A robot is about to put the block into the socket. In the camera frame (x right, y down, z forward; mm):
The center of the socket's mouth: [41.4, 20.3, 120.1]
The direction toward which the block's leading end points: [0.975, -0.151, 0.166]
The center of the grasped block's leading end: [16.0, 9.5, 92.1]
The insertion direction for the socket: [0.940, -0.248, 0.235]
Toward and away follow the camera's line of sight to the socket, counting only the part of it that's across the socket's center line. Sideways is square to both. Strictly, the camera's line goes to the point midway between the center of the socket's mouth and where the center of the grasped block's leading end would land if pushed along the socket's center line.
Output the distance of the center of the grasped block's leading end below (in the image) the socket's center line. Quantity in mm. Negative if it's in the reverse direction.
-11.6

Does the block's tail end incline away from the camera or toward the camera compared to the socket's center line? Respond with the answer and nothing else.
Away

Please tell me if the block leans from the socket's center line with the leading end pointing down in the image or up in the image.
Down

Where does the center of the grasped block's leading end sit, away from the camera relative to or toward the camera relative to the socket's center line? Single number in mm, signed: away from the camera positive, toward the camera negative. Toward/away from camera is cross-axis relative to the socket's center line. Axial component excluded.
-25.3
